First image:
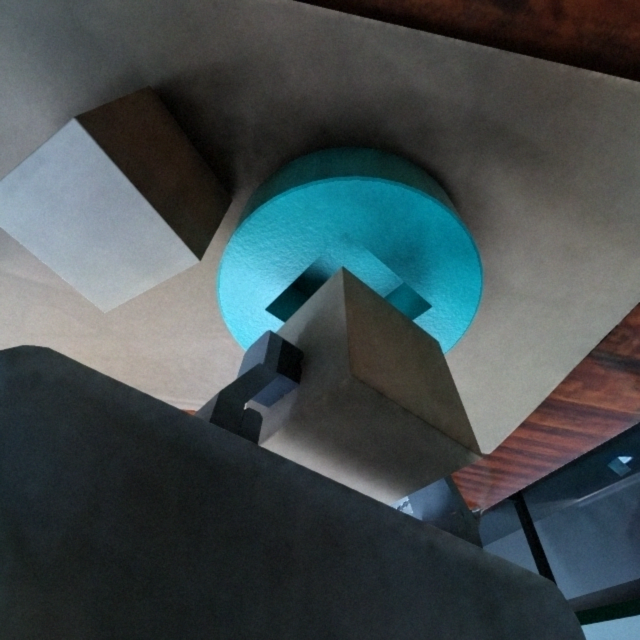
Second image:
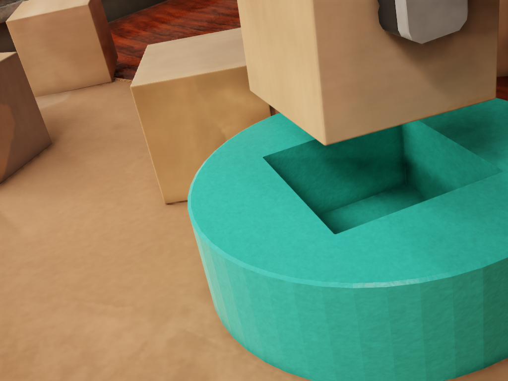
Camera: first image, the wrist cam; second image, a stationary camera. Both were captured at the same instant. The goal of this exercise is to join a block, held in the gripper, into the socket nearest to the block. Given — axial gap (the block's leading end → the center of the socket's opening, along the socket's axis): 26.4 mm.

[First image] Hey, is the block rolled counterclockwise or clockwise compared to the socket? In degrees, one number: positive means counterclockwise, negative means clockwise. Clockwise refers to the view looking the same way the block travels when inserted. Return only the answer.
+1.2
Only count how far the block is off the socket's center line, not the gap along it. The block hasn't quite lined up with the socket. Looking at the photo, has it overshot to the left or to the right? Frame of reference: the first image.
It has overshot to the left.
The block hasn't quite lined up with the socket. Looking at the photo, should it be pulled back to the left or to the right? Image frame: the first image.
It should be pulled back to the right.
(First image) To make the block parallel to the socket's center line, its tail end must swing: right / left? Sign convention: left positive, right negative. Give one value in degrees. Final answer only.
+1.9
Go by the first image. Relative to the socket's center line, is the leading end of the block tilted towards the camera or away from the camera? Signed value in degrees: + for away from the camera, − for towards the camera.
+4.0
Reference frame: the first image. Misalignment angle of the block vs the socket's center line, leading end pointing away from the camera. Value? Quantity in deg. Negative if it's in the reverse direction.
+4.0
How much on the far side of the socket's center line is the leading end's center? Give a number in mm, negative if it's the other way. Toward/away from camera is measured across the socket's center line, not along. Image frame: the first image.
+0.5
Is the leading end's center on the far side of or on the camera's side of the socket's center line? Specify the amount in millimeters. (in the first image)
0.5 mm to the far side
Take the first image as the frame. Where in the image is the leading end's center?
(347, 345)
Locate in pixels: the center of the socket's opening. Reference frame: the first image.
(347, 308)
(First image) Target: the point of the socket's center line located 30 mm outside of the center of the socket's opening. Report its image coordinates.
(349, 350)
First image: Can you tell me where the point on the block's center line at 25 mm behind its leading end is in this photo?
(351, 385)
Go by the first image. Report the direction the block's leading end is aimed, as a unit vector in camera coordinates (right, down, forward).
[0.00, -0.60, 0.80]
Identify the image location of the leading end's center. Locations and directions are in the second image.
(362, 94)
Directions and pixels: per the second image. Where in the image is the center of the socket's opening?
(372, 163)
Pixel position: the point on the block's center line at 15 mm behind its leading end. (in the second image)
(360, 50)
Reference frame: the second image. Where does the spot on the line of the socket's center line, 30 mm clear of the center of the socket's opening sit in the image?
(364, 84)
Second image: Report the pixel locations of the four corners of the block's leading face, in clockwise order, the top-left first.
(249, 91), (391, 56), (496, 99), (324, 146)
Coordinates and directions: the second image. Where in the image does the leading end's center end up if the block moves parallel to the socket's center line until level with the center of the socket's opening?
(370, 164)
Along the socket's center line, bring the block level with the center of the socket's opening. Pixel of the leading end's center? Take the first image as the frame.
(346, 309)
